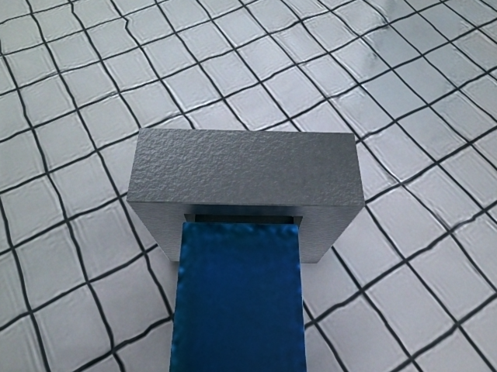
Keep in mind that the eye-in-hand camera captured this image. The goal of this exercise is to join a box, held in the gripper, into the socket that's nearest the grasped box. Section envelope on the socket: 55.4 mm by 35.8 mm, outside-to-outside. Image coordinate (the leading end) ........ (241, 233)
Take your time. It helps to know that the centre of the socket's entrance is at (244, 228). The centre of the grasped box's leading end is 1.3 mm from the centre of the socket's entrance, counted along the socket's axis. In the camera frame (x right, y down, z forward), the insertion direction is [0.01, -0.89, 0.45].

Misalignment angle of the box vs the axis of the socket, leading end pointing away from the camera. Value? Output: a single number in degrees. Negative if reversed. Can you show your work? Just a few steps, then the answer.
If it were straight, the box would be seen about 71° from end-on
It's seen about 72° from end-on
Its rear end leans 72 - 71 = 1° away from the camera, so its leading end points towards the camera
=> -1
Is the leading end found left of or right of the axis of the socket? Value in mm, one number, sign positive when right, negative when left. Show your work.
Leading end at (241, 233), socket at (244, 228)
Gap along the axis ≈ 1.3 mm
Pushed straight in, it lands at (241, 231)
Its miss has a component of 3.2 px left
Scale that way ≈ 1.99 px/mm
Offset = 3.2 / 1.99 = 1.6 mm
=> -1.6
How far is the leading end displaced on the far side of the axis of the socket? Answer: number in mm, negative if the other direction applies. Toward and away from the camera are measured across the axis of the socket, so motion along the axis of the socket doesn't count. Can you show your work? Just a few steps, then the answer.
Leading end at (241, 233), socket at (244, 228)
Gap along the axis ≈ 1.3 mm
Pushed straight in, it lands at (241, 231)
Its miss has a component of 2.7 px away from the camera
Scale that way ≈ 0.67 px/mm
Offset = 2.7 / 0.67 = 4.0 mm
=> 4.0
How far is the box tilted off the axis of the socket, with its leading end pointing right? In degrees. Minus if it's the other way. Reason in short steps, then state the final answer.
Leading end at (241, 233)
50 mm back along its center line: (239, 341)
If it were straight, that would be at (238, 341)
The difference has a component of 1.1 px right
At about 2.26 px/mm, that's 1.1 / 2.26 = 0.5 mm
Its rear end leans asin(0.5 / 50) = 1° that way, so its leading end points left
=> -1
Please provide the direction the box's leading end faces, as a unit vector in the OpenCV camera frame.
[0.00, -0.90, 0.44]
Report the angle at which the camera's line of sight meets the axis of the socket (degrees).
70 degrees
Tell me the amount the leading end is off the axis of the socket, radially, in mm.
4.4 mm
